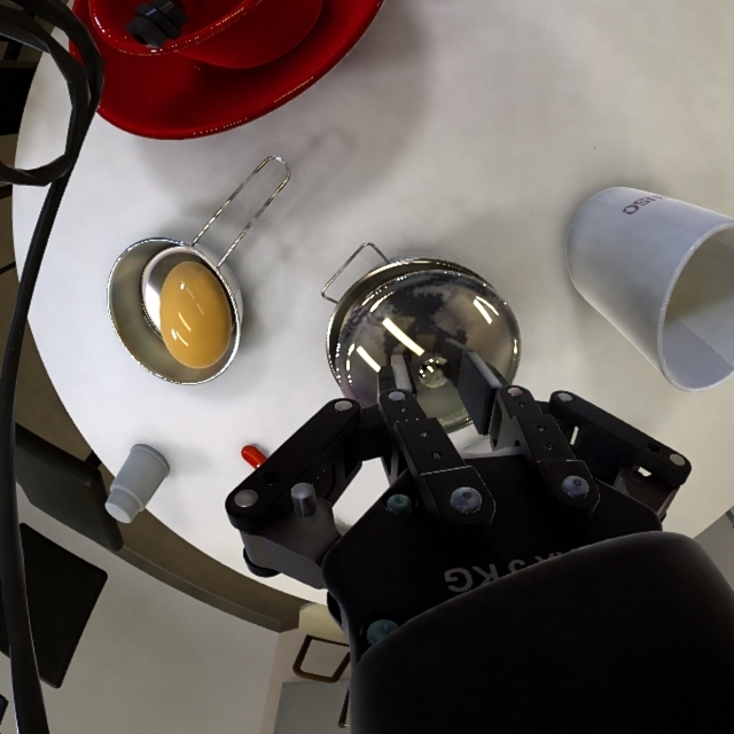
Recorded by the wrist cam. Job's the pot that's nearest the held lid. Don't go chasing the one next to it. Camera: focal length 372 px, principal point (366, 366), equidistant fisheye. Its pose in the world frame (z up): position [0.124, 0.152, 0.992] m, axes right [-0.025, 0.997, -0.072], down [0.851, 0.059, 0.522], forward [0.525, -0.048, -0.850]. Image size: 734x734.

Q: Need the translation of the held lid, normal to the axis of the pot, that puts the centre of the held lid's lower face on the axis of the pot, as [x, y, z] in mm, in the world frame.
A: [2.0, -4.0, 0.0]
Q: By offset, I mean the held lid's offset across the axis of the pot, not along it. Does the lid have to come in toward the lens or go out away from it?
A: out
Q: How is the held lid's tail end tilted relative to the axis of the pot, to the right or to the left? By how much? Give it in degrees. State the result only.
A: right, 6°
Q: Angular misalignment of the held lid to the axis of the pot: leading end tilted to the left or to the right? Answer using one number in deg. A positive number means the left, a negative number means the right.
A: 6
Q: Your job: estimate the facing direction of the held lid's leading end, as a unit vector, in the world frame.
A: [0.03, -0.11, -0.99]
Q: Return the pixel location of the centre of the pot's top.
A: (421, 351)
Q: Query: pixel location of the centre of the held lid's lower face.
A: (431, 362)
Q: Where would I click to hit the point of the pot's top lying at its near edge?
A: (407, 258)
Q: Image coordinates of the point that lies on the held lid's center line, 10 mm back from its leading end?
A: (435, 373)
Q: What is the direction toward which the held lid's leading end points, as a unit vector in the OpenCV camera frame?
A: [-0.04, -0.50, 0.87]
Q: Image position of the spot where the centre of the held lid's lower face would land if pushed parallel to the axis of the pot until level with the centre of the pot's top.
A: (429, 348)
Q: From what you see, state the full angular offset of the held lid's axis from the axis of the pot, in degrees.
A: 6°
